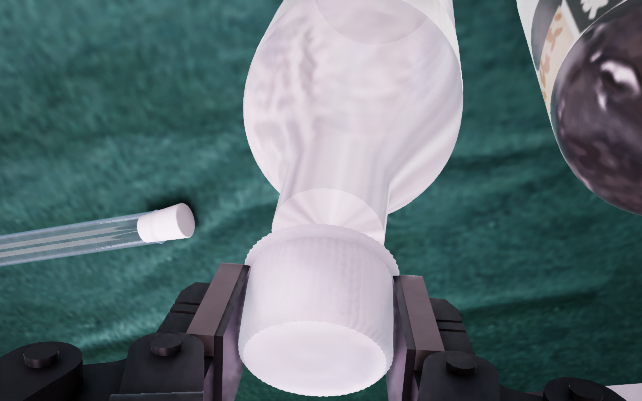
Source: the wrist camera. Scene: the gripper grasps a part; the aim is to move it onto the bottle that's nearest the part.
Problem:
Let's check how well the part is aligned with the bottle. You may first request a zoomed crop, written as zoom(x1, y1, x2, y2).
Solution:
zoom(190, 80, 470, 360)
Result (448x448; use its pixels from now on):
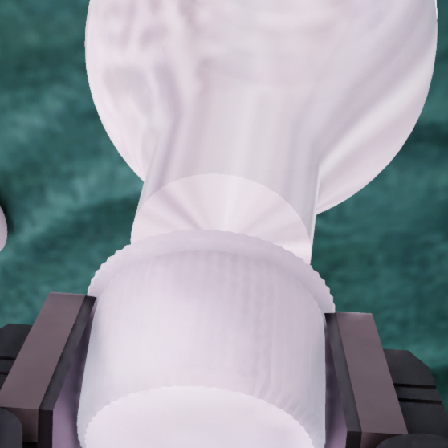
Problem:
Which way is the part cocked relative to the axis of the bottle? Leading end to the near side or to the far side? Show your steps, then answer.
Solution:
Leading end at (210, 311)
20 mm back along its center line: (200, 436)
If it were straight, that would be at (191, 416)
The difference has a component of 21.3 px to the far side
At about 5.52 px/mm, that's 21.3 / 5.52 = 3.9 mm
Its tail end leans asin(3.9 / 20) = 11° that way, so its leading end points to the near side
So: near side
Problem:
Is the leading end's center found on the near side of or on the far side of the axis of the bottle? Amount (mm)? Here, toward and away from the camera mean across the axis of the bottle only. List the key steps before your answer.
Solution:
Leading end at (210, 311), bottle at (220, 250)
Gap along the axis ≈ 8.0 mm
Pushed straight on, it lands at (217, 275)
Its miss has a component of 25.1 px to the far side
Scale that way ≈ 5.42 px/mm
Offset = 25.1 / 5.42 = 4.6 mm
So: far side, 4.6 mm
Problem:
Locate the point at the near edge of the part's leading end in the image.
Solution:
(227, 230)
